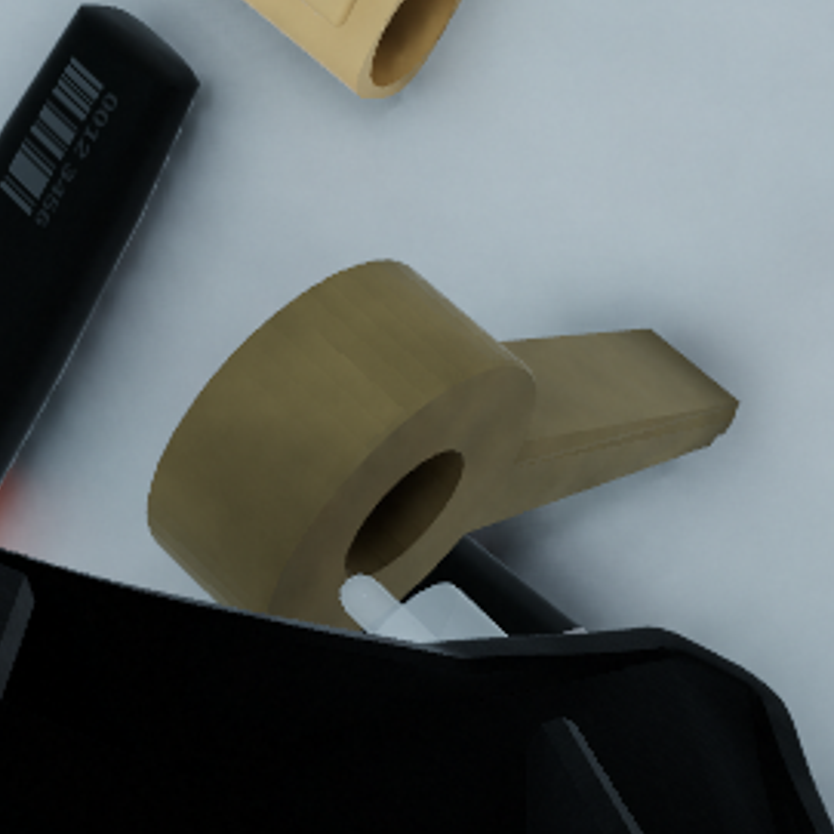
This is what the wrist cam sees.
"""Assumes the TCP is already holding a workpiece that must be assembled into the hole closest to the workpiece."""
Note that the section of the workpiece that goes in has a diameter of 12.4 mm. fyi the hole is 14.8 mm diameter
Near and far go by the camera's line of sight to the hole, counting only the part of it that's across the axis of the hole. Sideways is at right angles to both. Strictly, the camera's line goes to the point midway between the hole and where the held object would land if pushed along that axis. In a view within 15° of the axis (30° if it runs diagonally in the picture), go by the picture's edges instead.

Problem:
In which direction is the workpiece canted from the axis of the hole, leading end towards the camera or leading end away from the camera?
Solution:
away

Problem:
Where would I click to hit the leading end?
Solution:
(347, 582)

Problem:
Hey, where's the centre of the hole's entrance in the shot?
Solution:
(405, 514)

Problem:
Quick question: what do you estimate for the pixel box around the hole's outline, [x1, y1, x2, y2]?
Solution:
[345, 449, 463, 578]

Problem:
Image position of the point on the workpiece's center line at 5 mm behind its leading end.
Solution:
(384, 618)

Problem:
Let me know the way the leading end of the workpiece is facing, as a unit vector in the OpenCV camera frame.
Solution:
[-0.68, -0.58, 0.45]

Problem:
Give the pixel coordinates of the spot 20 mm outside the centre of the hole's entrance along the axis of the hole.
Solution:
(566, 663)

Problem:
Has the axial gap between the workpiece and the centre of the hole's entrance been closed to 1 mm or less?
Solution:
yes

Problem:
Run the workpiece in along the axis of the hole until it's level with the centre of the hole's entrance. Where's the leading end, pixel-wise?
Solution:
(344, 579)

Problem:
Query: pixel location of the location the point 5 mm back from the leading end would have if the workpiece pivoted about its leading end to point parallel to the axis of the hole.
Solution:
(386, 619)
